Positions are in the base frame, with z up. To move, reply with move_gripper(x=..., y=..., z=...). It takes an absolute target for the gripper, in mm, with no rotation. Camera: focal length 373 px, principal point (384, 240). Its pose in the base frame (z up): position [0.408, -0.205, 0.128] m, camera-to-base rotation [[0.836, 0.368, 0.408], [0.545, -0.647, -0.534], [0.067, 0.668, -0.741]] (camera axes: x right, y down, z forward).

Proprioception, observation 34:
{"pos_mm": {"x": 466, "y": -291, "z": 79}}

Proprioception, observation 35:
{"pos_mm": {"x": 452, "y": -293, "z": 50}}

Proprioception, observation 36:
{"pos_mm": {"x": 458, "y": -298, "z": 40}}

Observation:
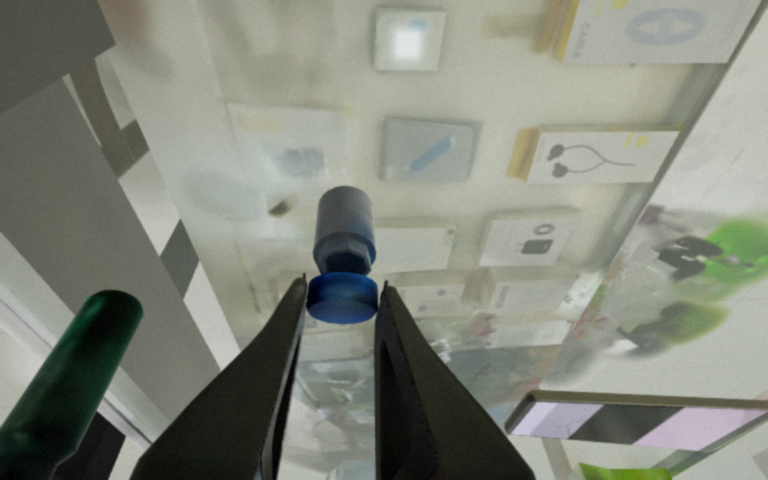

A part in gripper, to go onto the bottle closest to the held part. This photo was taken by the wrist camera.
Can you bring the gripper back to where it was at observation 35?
move_gripper(x=452, y=-293, z=50)
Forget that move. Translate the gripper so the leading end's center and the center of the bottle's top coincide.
move_gripper(x=457, y=-295, z=33)
